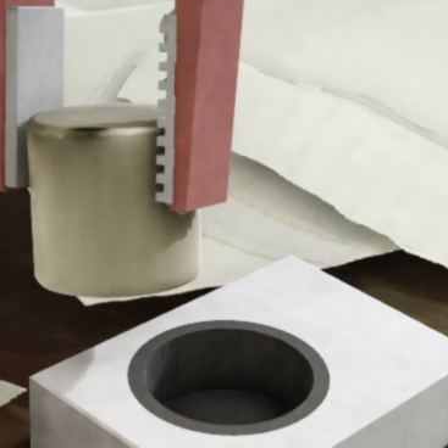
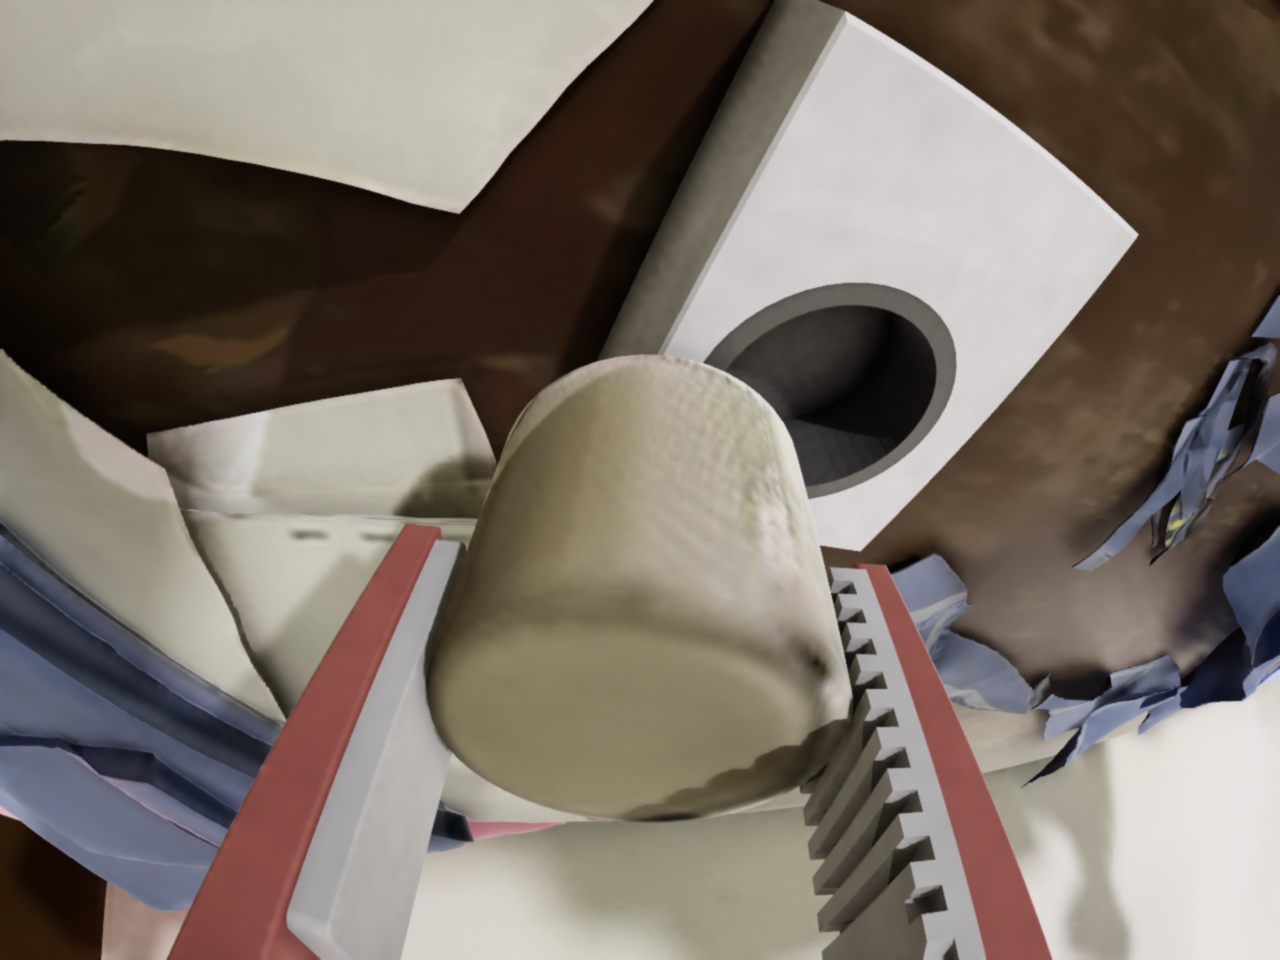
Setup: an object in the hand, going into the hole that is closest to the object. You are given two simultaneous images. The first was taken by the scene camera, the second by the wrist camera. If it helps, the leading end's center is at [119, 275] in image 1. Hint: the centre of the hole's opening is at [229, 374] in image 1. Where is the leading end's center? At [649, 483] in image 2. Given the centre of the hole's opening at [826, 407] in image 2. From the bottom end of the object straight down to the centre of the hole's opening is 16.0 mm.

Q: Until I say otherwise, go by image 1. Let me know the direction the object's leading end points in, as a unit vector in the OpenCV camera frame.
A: [-0.01, 0.97, 0.24]
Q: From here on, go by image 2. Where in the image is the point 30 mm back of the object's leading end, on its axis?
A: [639, 676]
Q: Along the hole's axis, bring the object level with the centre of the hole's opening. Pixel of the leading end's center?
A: [635, 400]
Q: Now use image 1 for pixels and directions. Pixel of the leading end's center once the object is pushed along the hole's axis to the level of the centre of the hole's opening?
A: [118, 333]
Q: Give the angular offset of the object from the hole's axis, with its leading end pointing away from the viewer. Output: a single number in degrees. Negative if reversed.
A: -14
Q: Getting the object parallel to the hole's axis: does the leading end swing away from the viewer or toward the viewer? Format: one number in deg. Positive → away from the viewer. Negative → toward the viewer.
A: +14
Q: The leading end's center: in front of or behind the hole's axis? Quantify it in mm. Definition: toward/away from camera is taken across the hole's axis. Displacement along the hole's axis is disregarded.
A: behind, 16 mm
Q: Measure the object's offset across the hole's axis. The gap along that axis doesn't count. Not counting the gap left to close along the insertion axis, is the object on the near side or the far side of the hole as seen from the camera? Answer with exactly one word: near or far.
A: far
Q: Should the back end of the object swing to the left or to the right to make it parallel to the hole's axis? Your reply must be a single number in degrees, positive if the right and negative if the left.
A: +4
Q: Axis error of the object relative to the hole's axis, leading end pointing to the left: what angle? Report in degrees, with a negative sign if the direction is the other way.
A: -4
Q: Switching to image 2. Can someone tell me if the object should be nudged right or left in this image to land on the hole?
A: It should be nudged right.
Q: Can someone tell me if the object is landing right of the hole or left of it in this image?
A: It's landing left of it.
